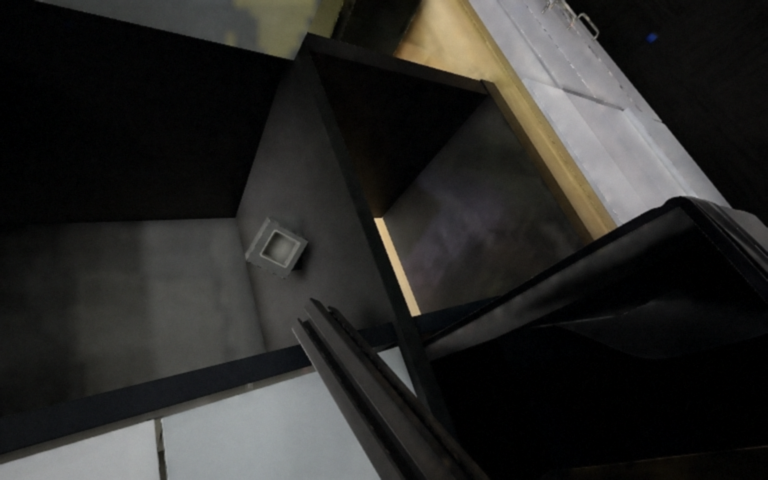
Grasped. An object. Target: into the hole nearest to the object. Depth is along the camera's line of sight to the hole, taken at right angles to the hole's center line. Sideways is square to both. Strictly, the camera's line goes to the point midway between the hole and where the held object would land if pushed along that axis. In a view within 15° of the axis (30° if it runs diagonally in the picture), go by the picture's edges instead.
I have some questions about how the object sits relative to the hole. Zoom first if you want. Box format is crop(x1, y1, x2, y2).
crop(180, 150, 420, 390)
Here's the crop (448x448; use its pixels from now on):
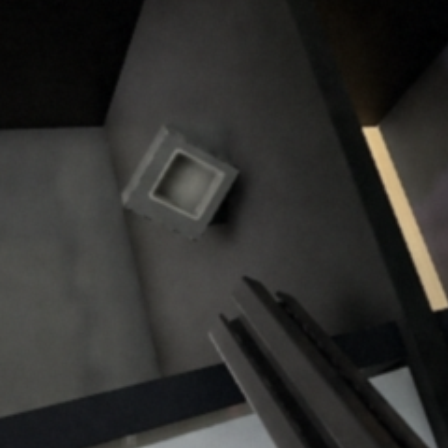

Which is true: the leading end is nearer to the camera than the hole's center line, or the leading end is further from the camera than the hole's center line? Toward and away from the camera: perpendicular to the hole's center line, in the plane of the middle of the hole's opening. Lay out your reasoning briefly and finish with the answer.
Leading end at (252, 315), hole at (187, 184)
Gap along the axis ≈ 162.7 mm
Pushed straight in, it lands at (195, 204)
Its miss has a component of 20.9 px further from the camera
Scale that way ≈ 1.66 px/mm
Offset = 20.9 / 1.66 = 12.6 mm
Final answer: Further

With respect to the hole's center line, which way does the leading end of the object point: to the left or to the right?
Left

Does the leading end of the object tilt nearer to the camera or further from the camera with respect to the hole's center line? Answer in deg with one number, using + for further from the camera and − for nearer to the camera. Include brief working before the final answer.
If it were straight, the object would be seen about 27° from end-on
It's seen about 34° from end-on
Its rear end leans 34 - 27 = 7° further from the camera, so its leading end points nearer to the camera
Final answer: -7

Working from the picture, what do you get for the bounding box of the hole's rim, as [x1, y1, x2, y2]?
[151, 151, 222, 217]

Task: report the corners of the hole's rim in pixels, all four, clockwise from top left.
(177, 151), (222, 174), (197, 217), (151, 195)

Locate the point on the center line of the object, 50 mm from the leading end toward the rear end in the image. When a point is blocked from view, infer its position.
(306, 388)

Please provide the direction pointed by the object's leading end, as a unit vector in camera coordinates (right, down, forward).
[-0.49, -0.27, 0.83]

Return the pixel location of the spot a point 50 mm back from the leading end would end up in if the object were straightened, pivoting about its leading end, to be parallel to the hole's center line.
(287, 381)
